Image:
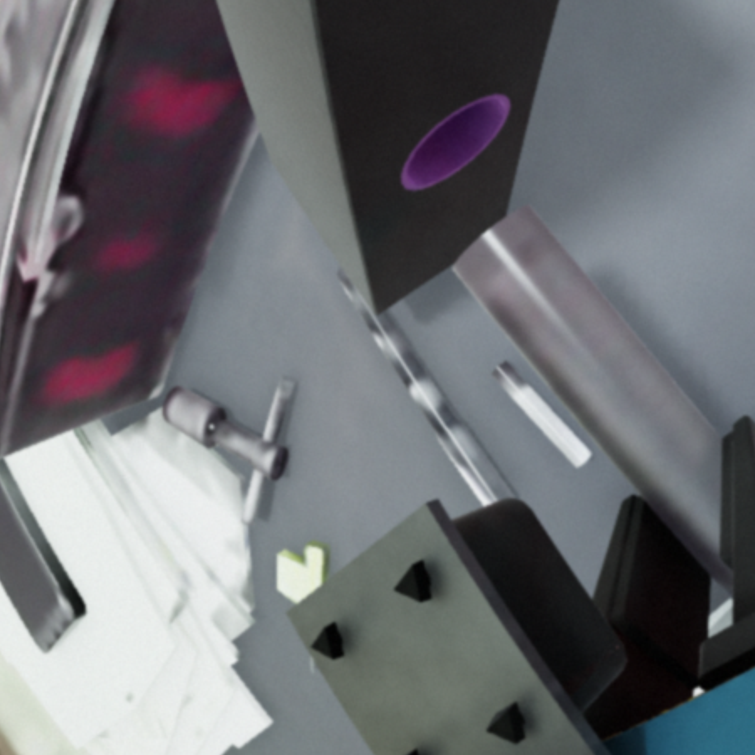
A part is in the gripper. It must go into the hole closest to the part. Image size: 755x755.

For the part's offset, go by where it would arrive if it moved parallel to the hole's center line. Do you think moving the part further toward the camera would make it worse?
No
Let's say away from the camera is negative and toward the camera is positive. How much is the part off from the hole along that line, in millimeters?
-2.2 mm
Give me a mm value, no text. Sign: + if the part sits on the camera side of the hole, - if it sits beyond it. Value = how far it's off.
-2.2
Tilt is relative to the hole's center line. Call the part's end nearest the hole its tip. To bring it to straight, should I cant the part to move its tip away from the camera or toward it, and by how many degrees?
Tip away from the camera, 6.4°
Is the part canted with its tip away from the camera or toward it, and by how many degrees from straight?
Tip toward the camera, 6.4°
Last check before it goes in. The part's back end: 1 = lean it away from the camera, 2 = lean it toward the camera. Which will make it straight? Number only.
2
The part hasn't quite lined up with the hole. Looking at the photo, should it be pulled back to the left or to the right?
It should be pulled back to the right.
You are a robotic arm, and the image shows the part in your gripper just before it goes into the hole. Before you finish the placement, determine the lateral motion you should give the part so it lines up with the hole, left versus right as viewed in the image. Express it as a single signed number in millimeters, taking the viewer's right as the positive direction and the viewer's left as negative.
+6.3 mm
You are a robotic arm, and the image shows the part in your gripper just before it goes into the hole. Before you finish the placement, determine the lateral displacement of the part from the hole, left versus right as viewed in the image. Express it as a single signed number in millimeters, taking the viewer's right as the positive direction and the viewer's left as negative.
-6.3 mm
